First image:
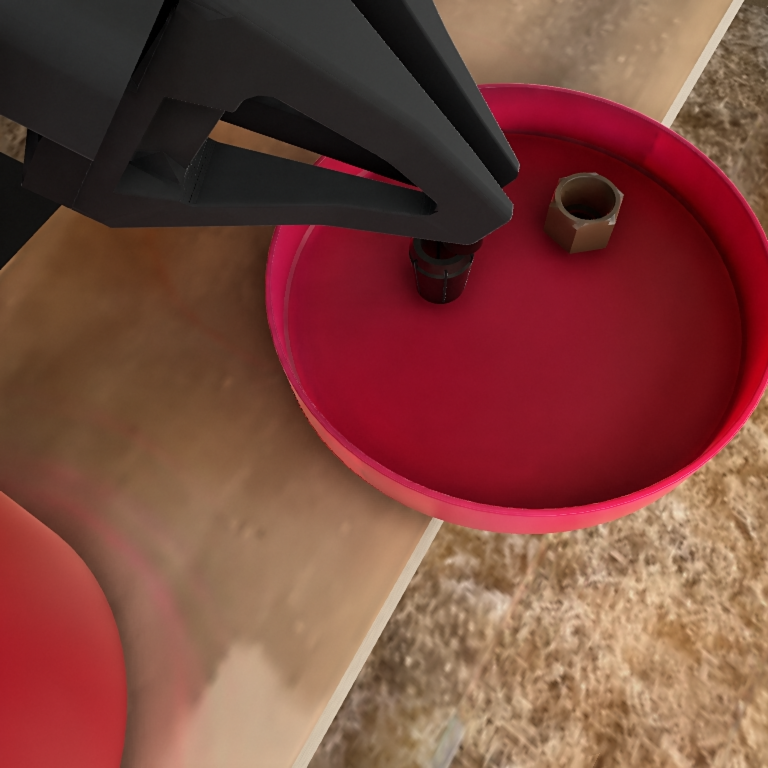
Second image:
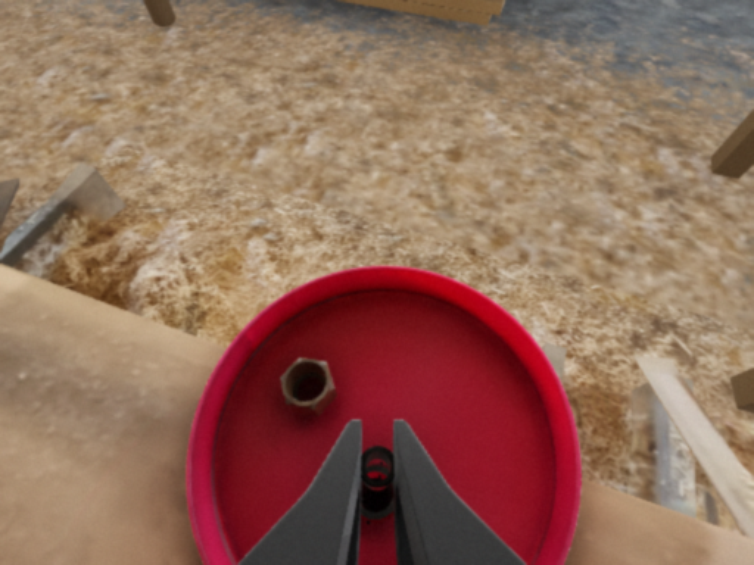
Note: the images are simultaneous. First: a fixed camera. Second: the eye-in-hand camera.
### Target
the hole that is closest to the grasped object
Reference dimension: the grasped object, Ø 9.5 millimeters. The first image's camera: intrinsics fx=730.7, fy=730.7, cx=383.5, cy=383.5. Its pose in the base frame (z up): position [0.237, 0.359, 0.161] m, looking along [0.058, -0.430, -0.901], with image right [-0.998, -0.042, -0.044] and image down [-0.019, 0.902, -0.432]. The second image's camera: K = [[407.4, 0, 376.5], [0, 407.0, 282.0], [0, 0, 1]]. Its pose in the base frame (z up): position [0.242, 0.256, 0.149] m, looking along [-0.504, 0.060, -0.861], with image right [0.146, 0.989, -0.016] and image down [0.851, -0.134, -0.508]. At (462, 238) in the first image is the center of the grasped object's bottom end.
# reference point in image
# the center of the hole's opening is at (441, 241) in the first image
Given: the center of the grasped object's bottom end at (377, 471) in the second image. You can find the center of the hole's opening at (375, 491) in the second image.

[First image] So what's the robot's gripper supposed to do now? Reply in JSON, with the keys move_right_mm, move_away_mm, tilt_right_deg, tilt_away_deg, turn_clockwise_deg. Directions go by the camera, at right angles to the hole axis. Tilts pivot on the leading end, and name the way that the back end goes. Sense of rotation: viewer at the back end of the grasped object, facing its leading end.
{"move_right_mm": -4.8, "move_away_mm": 1.1, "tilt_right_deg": 1, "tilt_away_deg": 1, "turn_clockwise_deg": 0}
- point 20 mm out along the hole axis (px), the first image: (444, 183)
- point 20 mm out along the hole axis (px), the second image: (373, 486)
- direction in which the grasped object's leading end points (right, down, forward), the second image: [-0.01, 0.50, 0.87]
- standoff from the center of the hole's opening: 3 mm
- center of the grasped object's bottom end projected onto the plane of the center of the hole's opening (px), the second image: (377, 472)
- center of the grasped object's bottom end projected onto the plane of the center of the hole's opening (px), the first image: (462, 246)
